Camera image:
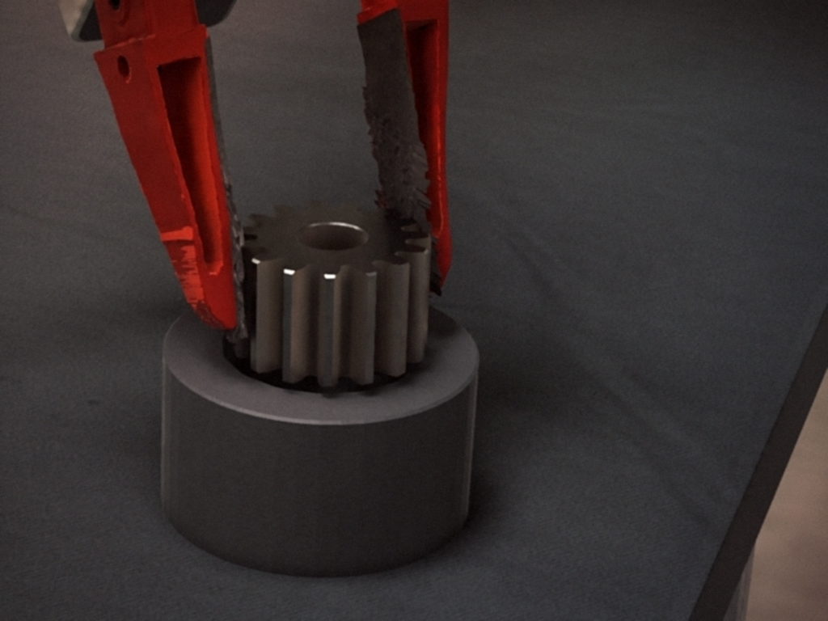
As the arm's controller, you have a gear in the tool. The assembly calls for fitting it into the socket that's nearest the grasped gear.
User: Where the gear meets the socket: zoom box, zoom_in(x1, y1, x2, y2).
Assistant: zoom_in(60, 80, 480, 500)
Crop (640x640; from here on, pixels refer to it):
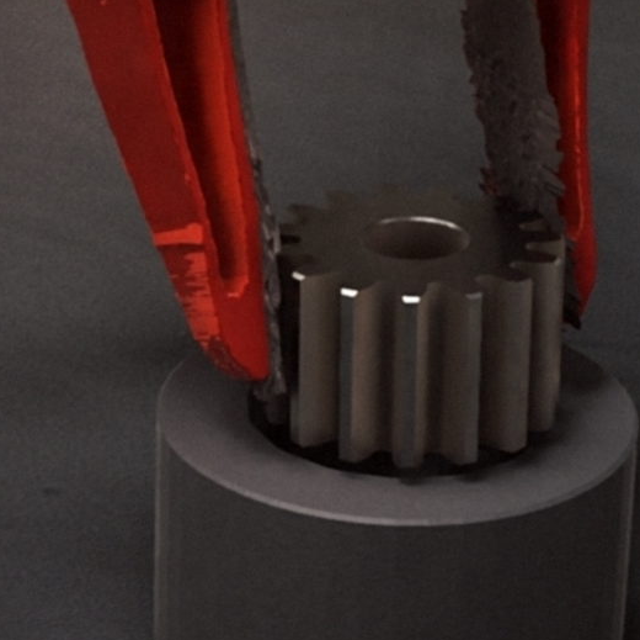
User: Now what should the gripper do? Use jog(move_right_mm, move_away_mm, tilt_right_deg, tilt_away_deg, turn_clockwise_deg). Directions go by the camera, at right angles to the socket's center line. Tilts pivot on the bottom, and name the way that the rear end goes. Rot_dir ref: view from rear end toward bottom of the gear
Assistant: jog(-1.6, 3.0, 1, -1, 0)
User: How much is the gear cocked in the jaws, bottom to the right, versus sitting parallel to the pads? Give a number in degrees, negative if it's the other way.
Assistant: 0
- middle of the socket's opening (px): (398, 407)
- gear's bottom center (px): (409, 404)
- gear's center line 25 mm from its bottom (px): (413, 242)
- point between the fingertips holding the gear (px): (416, 366)
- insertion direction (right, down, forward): [-0.06, 0.90, 0.43]
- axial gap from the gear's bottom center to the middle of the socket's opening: 2.0 mm
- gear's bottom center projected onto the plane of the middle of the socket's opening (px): (409, 417)
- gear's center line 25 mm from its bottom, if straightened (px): (417, 243)
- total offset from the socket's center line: 3.4 mm
